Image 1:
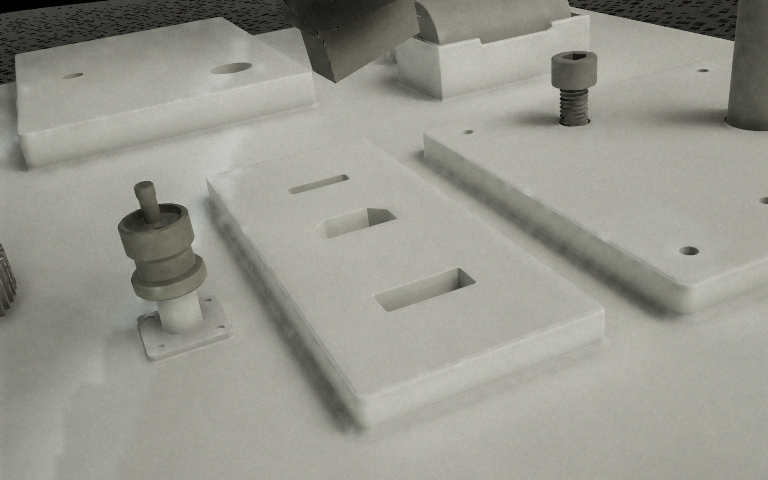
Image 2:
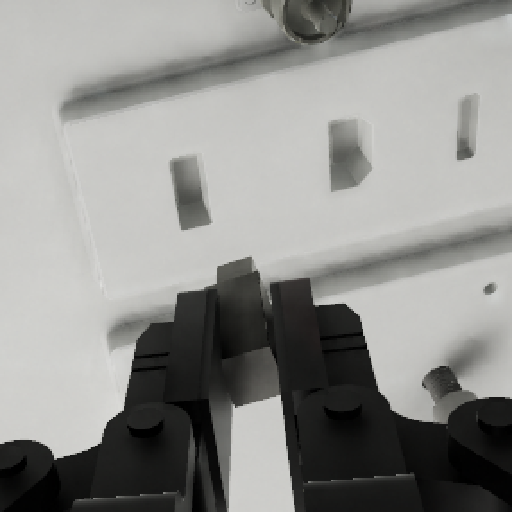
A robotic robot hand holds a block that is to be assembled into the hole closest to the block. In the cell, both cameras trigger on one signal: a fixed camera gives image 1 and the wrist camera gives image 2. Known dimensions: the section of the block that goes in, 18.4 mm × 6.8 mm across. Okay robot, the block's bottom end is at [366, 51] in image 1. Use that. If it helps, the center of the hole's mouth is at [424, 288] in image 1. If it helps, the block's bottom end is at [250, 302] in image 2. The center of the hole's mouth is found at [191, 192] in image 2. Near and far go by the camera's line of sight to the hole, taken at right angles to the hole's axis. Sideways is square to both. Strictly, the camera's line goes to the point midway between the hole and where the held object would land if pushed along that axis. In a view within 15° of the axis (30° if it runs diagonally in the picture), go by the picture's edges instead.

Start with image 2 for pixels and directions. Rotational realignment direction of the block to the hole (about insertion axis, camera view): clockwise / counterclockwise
clockwise
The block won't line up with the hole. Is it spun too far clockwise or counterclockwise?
It's spun 12° too far counterclockwise.
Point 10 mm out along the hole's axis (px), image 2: [200, 217]
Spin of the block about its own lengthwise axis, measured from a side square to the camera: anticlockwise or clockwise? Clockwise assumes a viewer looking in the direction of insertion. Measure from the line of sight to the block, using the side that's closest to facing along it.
Anticlockwise
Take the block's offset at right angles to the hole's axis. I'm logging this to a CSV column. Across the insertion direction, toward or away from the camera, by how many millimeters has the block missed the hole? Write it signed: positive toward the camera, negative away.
5.1
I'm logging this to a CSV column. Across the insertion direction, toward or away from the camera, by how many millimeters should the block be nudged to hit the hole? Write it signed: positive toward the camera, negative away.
-5.1
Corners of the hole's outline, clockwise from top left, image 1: [371, 294], [458, 266], [476, 282], [387, 311]
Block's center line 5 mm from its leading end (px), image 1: [360, 24]
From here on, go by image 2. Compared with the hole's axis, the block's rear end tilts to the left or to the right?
Left
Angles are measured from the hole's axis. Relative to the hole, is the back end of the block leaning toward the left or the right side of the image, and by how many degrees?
Toward the left side, 10 degrees
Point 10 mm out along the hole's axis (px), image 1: [420, 243]
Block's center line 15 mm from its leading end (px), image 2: [251, 344]
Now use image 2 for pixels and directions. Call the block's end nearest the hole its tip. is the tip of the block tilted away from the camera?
yes
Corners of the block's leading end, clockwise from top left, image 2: [216, 266], [251, 255], [283, 337], [249, 347]
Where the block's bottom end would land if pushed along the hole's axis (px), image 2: [196, 170]
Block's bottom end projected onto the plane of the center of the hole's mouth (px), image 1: [394, 292]
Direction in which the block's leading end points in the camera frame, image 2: [0.10, -0.52, 0.85]
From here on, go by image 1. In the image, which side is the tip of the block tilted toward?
Right
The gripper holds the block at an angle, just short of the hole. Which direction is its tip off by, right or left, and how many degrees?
Right, 6 degrees
